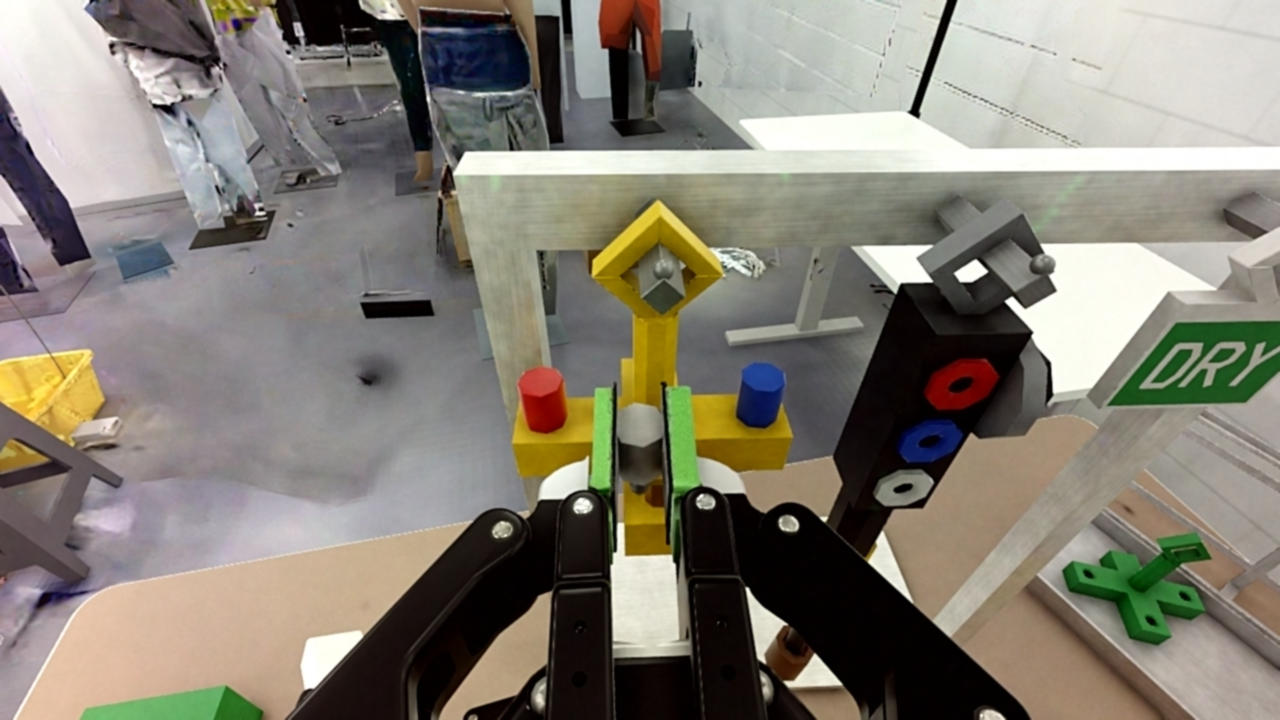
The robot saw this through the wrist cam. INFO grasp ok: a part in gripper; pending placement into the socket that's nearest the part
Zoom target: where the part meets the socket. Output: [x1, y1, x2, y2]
[560, 430, 680, 550]
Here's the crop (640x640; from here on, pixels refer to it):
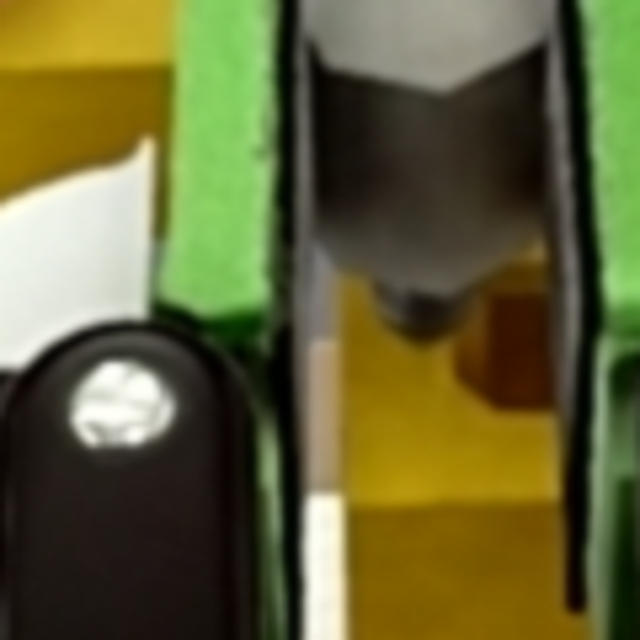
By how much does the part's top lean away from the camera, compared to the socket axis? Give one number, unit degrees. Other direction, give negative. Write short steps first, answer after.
If it were straight, the part would be seen about 35° from end-on
It's seen about 31° from end-on
Its top leans 35 - 31 = 4° closer to the camera, so its leading end points farther from the camera
Answer: -4
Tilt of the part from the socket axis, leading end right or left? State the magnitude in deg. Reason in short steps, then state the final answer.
Leading end at (424, 326)
30 mm back along its center line: (422, 51)
If it were straight, that would be at (428, 23)
The difference has a component of 4.7 px left
At about 17.24 px/mm, that's 4.7 / 17.24 = 0.3 mm
Its top leans asin(0.3 / 30) = 1° that way, so its leading end points right
Answer: right, 1°
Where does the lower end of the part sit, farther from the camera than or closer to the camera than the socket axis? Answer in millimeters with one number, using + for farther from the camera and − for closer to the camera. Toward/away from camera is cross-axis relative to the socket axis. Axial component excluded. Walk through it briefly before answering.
Leading end at (424, 326), socket at (520, 338)
Gap along the axis ≈ 1.4 mm
Pushed straight in, it lands at (424, 338)
Its miss has a component of 4.3 px closer to the camera
Scale that way ≈ 12.93 px/mm
Offset = 4.3 / 12.93 = 0.3 mm
Answer: -0.3
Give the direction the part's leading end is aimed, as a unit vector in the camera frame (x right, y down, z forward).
[0.00, 0.70, 0.71]
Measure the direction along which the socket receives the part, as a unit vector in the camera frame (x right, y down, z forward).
[-0.01, 0.75, 0.66]
